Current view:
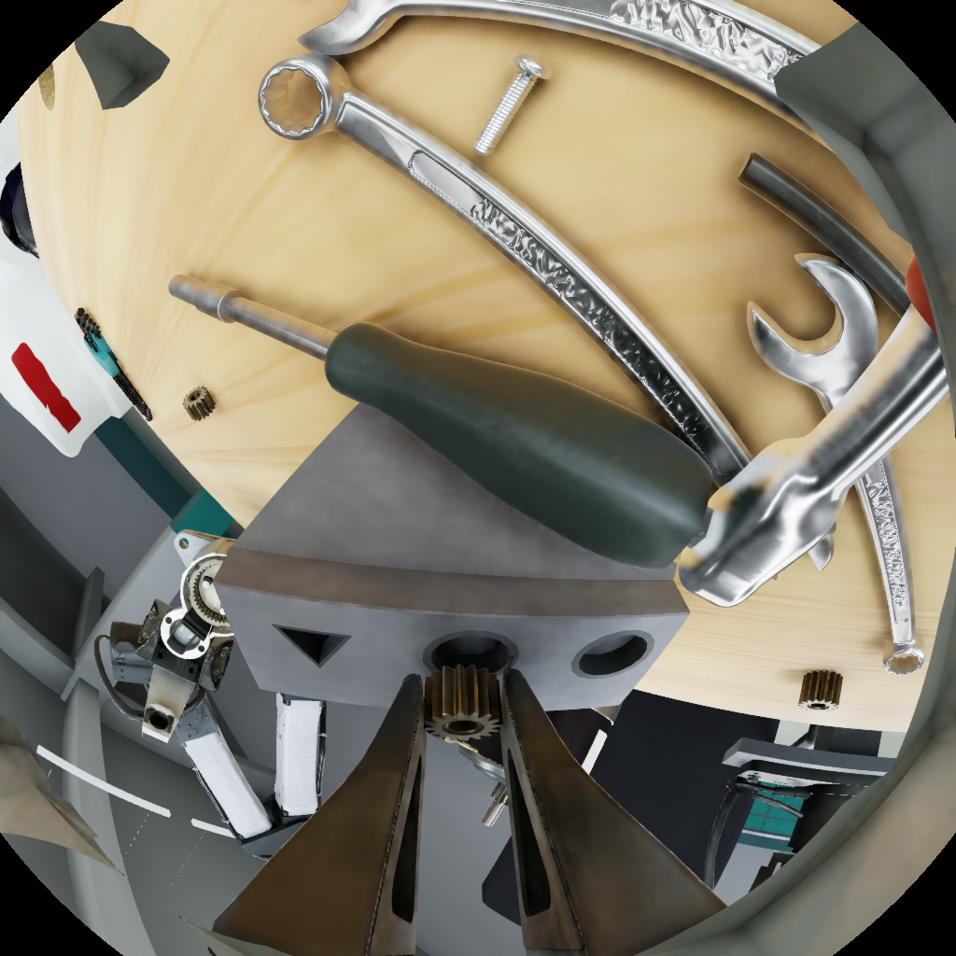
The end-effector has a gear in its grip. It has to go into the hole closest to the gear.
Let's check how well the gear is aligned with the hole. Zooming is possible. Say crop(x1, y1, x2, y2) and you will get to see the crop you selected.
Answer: crop(370, 570, 560, 760)
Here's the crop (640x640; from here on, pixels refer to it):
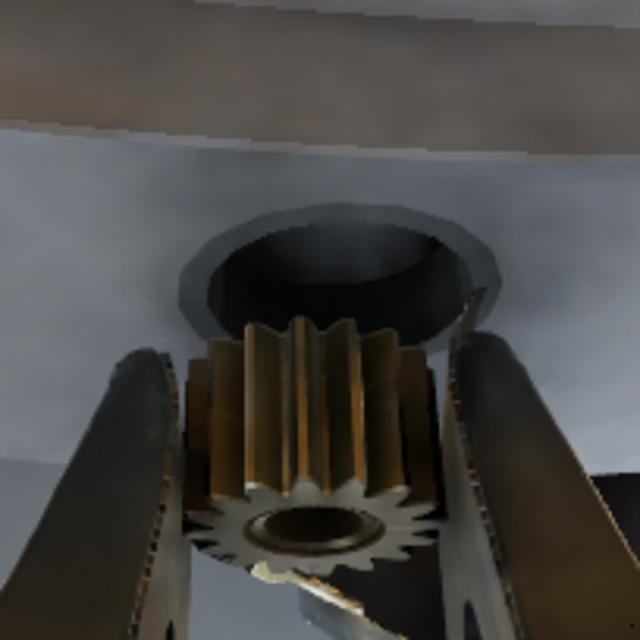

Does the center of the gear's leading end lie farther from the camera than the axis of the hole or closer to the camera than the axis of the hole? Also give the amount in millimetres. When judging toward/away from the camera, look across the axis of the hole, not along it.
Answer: 1.9 mm farther

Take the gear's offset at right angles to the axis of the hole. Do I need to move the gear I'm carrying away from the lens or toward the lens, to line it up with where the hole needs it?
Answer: I need to move it toward the lens.
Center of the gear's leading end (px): (309, 376)
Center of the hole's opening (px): (340, 297)
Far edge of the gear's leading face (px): (313, 430)
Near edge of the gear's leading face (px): (304, 314)
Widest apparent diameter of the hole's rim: 267 px
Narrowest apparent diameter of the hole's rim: 141 px
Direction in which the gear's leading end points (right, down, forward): [-0.05, -0.54, 0.84]
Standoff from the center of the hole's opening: 5.9 mm
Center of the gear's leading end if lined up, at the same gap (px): (344, 362)
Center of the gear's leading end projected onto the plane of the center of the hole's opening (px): (306, 311)
